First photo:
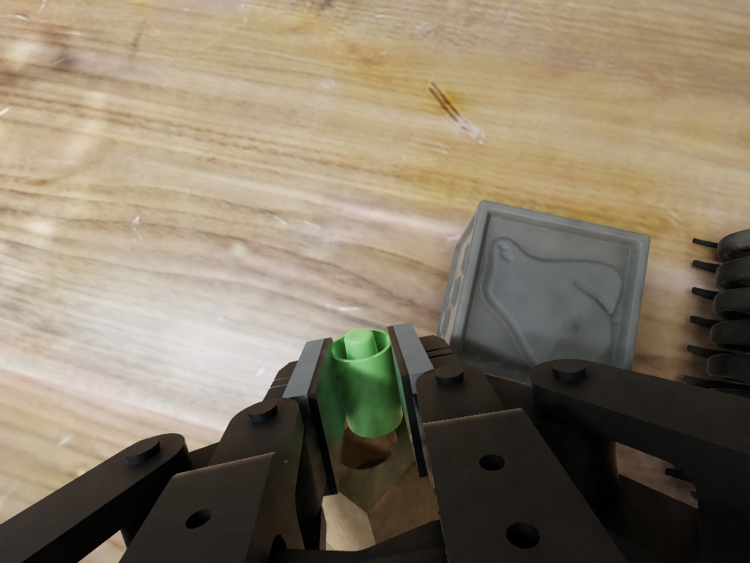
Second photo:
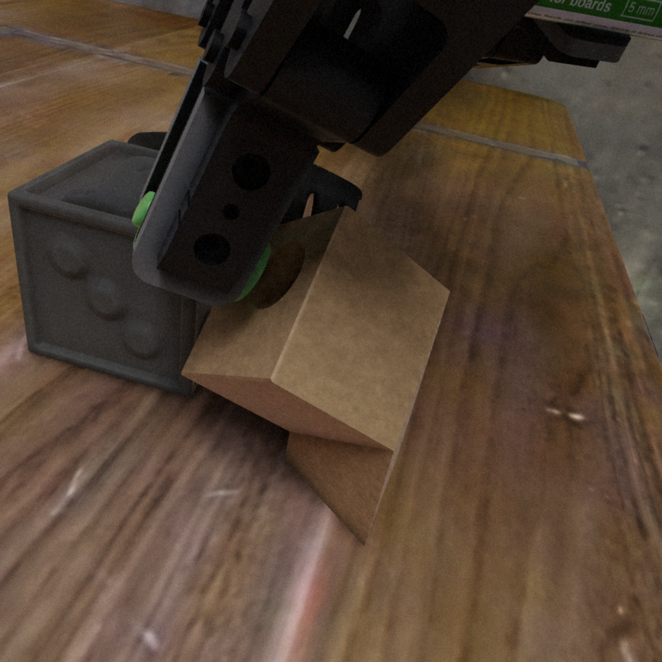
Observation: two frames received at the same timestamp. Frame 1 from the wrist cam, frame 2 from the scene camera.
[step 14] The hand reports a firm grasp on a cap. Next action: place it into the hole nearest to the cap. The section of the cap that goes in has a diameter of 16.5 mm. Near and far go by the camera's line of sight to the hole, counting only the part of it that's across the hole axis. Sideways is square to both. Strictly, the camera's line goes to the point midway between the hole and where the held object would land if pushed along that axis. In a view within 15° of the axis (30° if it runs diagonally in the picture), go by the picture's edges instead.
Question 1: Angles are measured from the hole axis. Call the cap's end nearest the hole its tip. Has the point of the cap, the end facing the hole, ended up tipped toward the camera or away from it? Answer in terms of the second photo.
Toward the camera

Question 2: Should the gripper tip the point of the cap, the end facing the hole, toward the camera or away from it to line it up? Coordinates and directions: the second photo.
Away from it

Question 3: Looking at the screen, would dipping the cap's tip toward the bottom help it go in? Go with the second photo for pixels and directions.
Yes

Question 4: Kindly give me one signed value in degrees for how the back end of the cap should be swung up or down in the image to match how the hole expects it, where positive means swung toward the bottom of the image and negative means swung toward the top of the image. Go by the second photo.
-3°

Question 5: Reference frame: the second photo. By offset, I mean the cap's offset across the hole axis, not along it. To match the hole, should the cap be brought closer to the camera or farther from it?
Closer

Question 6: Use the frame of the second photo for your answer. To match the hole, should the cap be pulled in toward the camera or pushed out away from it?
Pulled in

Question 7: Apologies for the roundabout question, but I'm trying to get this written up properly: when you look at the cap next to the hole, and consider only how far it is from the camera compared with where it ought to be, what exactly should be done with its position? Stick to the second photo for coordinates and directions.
Move it closer to the camera

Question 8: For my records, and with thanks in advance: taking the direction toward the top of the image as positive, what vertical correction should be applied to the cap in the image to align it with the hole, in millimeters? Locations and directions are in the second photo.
+2.8 mm

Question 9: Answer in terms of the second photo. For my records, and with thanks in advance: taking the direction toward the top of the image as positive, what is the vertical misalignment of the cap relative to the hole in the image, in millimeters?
-2.8 mm

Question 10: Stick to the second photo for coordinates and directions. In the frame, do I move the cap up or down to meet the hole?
up
